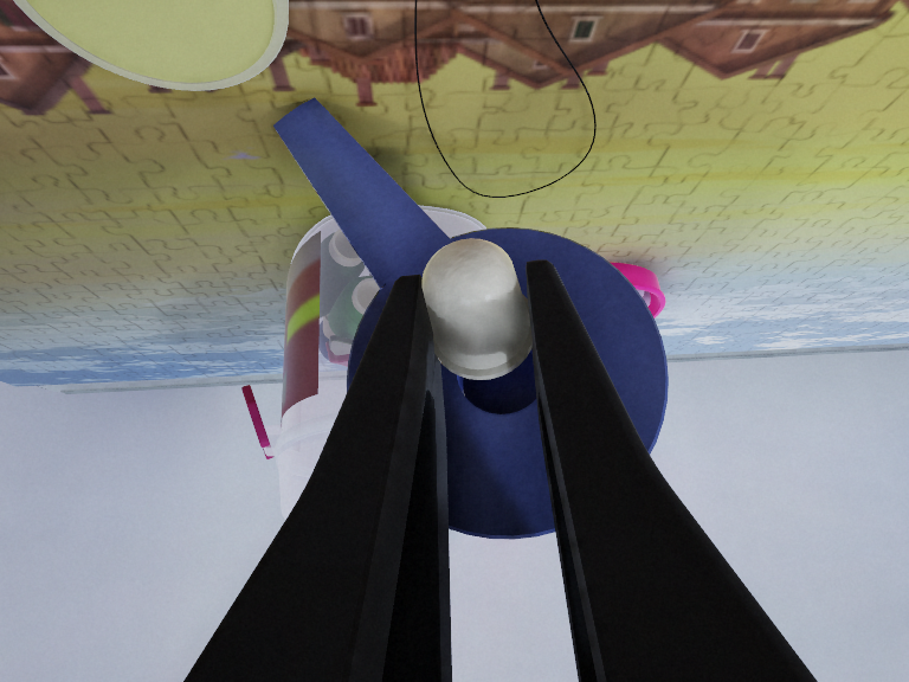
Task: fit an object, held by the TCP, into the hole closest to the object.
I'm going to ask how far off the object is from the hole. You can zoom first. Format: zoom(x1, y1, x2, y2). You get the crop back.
zoom(360, 230, 600, 470)
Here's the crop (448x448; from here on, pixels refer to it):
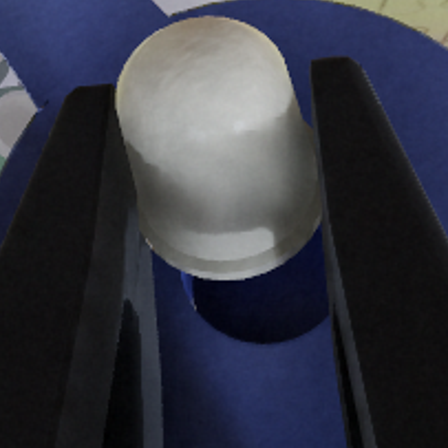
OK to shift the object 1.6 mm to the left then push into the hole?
No. That move goes the wrong way. Swing the object's tail end 7° toward the viewer, pivoting on its leading end. Shift the object 1.6 mm to the right. Then slide it straight in.
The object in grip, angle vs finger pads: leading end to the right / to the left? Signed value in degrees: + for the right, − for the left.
2
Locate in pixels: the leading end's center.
(229, 187)
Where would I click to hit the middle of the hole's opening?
(264, 260)
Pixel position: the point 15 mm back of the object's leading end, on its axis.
(200, 91)
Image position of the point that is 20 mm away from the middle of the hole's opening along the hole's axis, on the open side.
(251, 197)
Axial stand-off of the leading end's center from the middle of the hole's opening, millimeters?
23.4 mm
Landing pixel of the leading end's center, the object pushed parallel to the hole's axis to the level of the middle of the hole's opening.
(248, 263)
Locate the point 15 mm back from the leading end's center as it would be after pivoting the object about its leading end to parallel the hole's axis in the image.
(210, 113)
